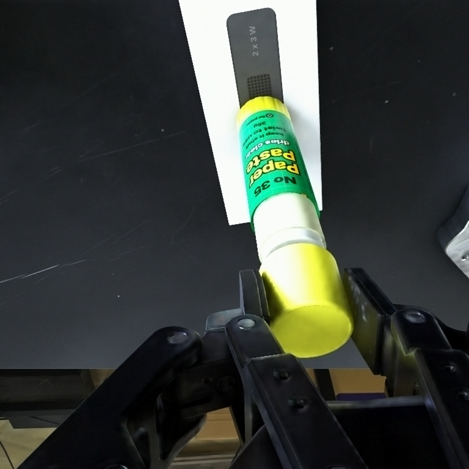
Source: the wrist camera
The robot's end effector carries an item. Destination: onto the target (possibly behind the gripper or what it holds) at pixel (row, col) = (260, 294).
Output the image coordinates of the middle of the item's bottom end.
(297, 272)
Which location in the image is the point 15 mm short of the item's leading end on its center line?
(303, 301)
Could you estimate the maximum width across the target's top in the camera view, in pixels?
64
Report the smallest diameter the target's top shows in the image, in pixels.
43
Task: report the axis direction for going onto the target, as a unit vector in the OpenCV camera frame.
[-0.07, -0.68, 0.73]
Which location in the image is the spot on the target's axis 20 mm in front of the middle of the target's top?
(303, 301)
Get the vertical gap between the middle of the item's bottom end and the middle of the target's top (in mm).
3.7
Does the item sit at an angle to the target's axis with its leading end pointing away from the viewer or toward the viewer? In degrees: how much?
4° away
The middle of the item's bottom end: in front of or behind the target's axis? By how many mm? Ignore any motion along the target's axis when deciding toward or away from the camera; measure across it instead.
3.0 mm behind
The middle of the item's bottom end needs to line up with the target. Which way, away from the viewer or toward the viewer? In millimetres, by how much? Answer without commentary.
3.0 mm toward
